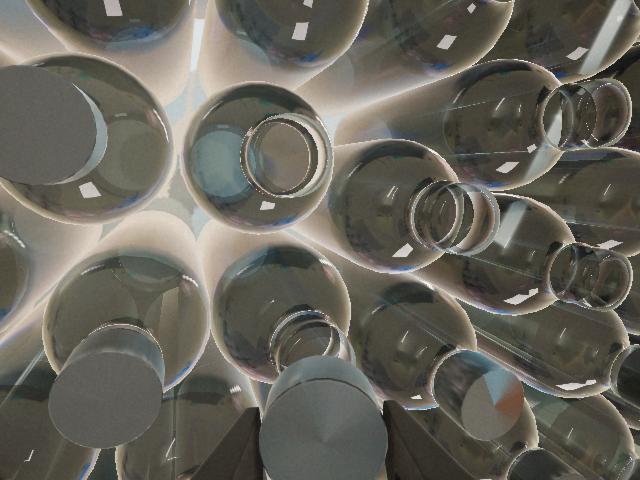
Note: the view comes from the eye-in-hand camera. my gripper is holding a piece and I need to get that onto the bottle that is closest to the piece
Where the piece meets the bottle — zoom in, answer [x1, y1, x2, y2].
[210, 260, 430, 480]
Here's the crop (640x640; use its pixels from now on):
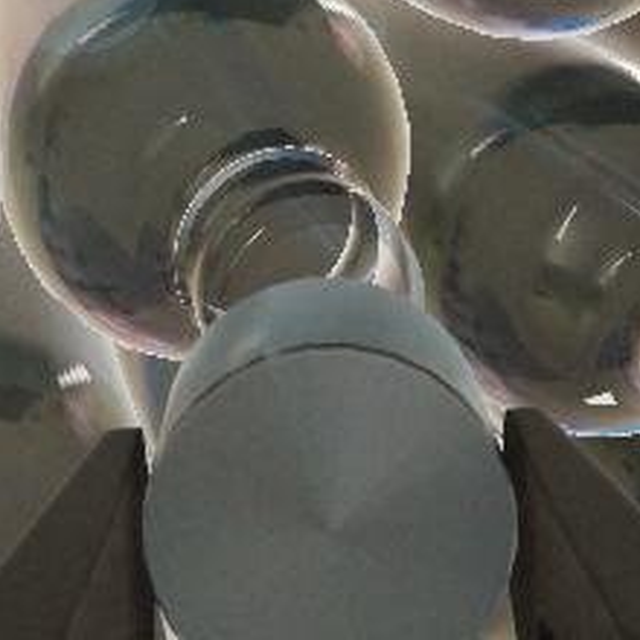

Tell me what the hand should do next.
Swing the piece's tail end 16° right and 7° down in the image, pivoting on its leading end. Shift the piece 9 mm right and 3 mm down in the image. Then slide it straight on.

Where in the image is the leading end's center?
(324, 436)

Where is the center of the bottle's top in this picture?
(321, 310)

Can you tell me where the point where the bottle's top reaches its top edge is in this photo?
(321, 203)

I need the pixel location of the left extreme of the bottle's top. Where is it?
(212, 325)

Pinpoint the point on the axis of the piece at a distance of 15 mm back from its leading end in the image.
(329, 520)

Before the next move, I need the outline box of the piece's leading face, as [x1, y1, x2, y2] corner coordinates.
[164, 277, 484, 593]

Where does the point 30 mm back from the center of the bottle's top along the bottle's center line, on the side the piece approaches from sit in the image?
(423, 452)

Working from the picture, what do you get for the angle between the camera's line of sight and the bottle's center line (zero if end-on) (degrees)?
30°

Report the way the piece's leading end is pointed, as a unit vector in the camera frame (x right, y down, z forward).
[-0.02, -0.04, 1.00]

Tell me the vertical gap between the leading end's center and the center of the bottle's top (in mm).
29 mm

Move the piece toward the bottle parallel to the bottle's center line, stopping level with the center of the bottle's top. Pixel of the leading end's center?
(243, 297)

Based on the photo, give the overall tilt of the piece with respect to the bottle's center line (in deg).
18°
